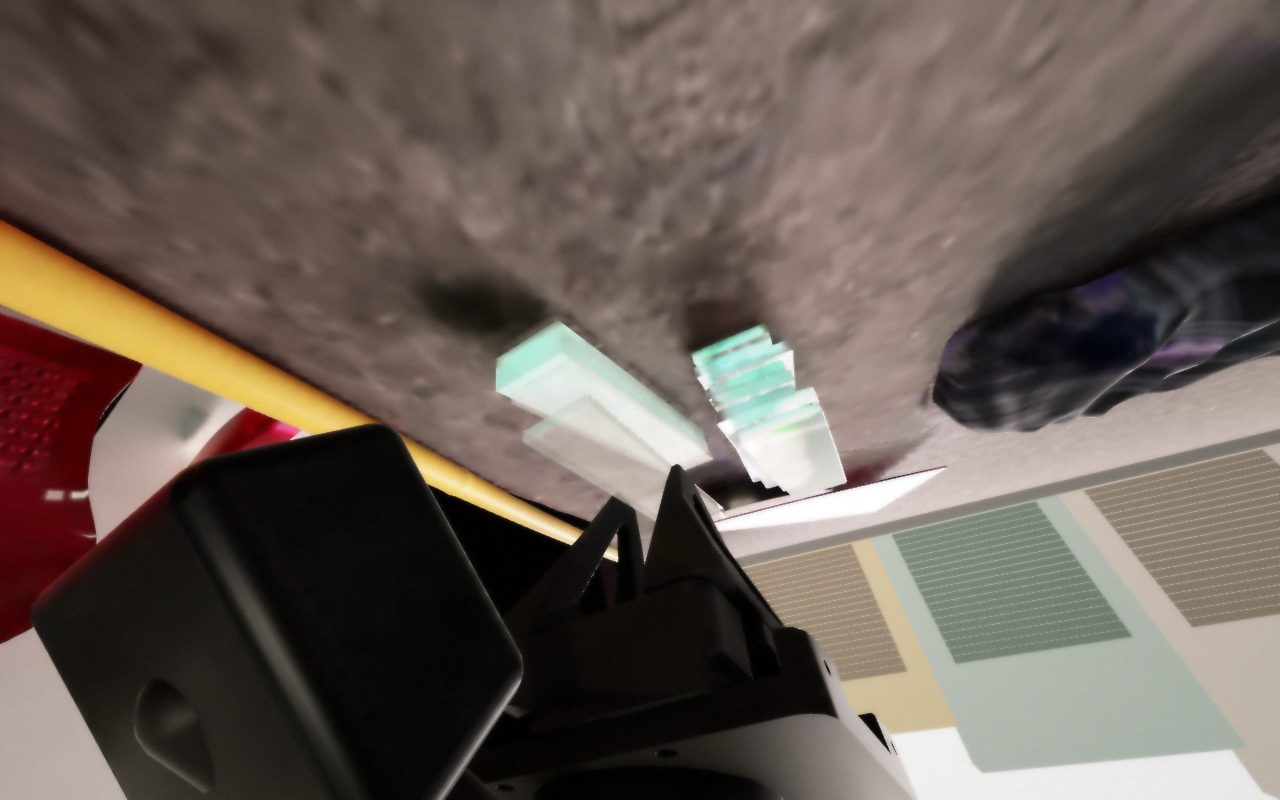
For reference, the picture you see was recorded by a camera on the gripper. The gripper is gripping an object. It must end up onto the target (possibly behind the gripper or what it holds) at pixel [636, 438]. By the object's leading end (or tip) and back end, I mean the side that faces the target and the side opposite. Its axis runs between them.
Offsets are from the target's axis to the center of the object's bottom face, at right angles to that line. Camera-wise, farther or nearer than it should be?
Farther

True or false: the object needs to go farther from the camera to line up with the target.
False

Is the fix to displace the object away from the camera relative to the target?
No

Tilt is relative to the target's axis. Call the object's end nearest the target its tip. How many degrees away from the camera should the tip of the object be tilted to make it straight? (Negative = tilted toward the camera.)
-12°

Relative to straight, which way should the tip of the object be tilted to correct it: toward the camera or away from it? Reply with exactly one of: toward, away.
toward

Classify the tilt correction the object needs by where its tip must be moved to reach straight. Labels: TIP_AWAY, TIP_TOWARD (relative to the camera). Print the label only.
TIP_TOWARD
